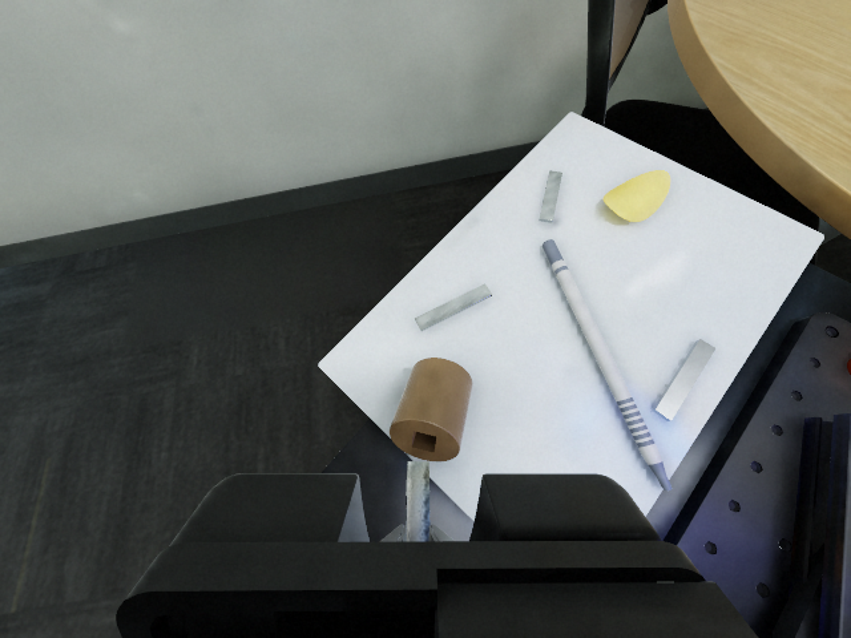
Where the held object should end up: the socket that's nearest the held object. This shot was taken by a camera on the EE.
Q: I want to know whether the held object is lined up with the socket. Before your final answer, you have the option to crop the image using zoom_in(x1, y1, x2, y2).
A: zoom_in(340, 390, 520, 570)
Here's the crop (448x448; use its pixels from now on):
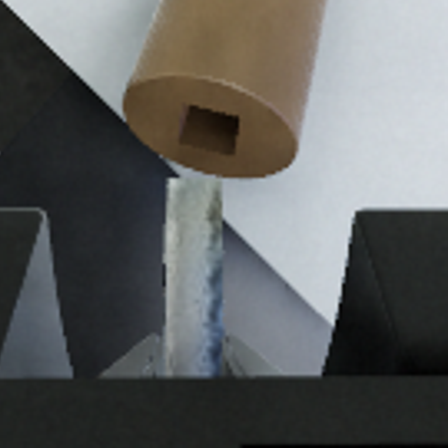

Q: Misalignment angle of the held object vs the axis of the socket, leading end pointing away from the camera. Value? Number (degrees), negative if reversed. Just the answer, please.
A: -2

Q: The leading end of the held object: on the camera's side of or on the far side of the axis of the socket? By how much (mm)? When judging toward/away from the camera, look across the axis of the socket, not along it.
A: camera's side, 3 mm

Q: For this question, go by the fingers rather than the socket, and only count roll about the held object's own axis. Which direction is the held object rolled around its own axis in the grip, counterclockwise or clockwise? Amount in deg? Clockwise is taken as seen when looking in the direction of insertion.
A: clockwise, 2°

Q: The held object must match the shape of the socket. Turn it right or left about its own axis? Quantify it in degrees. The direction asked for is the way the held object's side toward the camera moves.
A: 0°

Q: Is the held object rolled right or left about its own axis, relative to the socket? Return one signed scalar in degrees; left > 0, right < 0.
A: 0

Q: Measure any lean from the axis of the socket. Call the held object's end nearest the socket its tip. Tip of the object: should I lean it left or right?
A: Right.

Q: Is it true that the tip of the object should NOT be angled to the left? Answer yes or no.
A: yes
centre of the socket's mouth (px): (208, 130)
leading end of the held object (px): (193, 192)
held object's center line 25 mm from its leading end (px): (191, 340)
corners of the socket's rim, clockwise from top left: (181, 101), (240, 117), (233, 157), (178, 142)
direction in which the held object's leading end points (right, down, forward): [-0.01, -0.70, 0.71]
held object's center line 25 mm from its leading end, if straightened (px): (153, 331)
